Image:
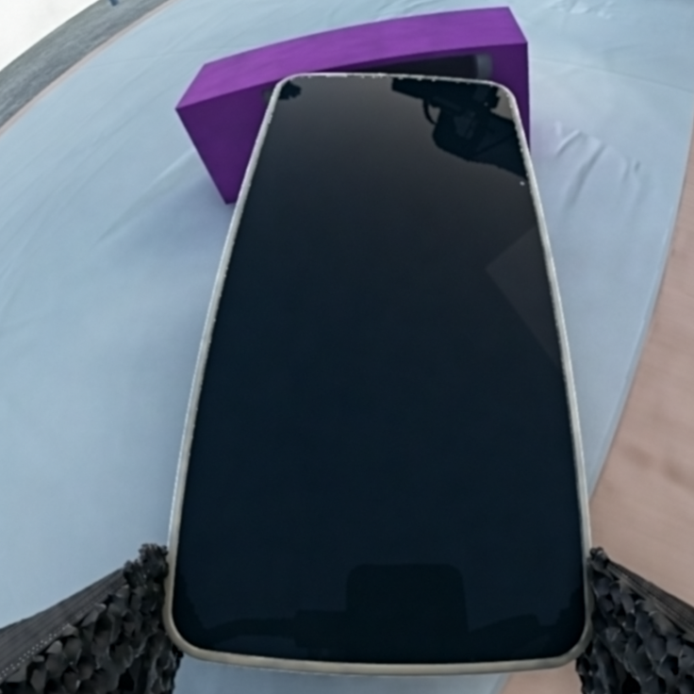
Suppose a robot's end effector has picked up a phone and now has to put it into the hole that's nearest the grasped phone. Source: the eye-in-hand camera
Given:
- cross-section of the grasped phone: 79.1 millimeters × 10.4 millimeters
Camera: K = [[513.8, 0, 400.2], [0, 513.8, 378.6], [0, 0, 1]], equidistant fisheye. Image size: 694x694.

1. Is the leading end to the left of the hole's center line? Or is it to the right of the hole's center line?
right
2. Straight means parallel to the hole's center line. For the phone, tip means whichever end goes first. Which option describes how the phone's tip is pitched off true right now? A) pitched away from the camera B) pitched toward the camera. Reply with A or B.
B
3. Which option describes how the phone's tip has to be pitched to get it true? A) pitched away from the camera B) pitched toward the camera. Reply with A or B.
A
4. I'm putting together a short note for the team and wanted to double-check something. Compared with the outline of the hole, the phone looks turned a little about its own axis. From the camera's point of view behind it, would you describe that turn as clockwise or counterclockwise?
Clockwise
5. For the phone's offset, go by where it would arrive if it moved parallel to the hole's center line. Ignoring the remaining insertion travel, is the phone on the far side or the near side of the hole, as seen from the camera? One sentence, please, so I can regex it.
It is on the near side.
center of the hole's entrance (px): (374, 80)
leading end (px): (395, 85)
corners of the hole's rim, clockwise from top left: (273, 88), (477, 54), (479, 79), (281, 111)
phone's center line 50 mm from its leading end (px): (391, 177)
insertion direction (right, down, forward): [0.00, -0.86, 0.50]
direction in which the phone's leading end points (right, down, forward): [0.01, -0.90, 0.44]
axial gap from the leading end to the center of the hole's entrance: 22 mm
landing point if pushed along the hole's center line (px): (395, 59)
